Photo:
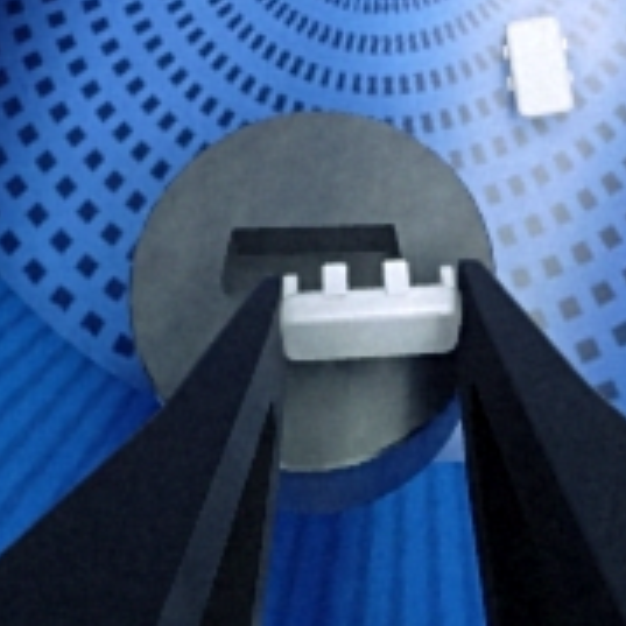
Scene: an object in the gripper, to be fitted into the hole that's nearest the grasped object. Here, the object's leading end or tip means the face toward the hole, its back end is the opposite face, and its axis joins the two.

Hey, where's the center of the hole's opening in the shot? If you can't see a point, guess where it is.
(312, 258)
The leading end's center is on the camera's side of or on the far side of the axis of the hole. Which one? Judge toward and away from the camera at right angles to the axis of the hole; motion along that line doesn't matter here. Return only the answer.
camera's side
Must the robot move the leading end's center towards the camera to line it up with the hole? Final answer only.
no
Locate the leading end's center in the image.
(369, 336)
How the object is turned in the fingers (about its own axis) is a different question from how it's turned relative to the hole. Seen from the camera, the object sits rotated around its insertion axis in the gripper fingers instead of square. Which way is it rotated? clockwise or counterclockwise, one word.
counterclockwise
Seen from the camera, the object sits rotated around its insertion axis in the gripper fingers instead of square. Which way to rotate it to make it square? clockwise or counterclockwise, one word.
clockwise
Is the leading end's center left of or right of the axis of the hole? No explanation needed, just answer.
right
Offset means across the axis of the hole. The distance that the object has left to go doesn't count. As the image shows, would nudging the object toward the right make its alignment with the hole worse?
Yes
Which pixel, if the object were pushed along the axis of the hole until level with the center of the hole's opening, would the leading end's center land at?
(369, 343)
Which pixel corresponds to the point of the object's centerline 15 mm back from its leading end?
(370, 288)
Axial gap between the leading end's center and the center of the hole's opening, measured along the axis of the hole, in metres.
0.0027 m
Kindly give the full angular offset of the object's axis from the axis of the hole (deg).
1°
